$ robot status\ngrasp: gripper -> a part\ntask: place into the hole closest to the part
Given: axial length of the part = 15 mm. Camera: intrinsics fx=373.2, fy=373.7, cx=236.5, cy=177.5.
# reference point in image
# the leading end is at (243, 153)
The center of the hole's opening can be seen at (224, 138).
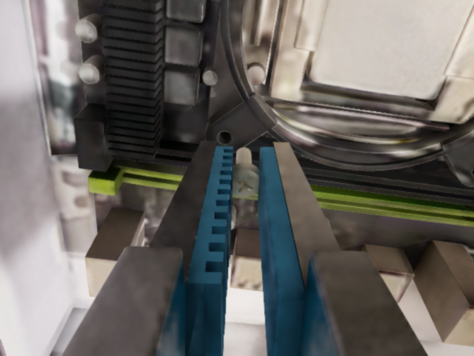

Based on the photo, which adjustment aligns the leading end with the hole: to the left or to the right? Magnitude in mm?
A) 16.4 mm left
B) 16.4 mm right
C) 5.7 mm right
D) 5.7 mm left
D

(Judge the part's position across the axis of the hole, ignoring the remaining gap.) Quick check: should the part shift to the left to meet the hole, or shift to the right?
It should shift to the left.

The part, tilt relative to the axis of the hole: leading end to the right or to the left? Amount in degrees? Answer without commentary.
1 degree left

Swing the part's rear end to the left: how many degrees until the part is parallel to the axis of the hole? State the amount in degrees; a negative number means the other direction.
+1

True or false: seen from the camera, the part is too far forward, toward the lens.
True
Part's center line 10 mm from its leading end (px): (243, 172)
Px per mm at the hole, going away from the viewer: 3.0
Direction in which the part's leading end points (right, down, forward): [0.01, -0.53, 0.85]
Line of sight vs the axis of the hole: 27 degrees
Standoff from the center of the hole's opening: 13.2 mm
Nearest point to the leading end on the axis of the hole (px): (221, 160)
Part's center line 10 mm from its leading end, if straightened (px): (243, 173)
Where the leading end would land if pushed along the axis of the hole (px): (244, 131)
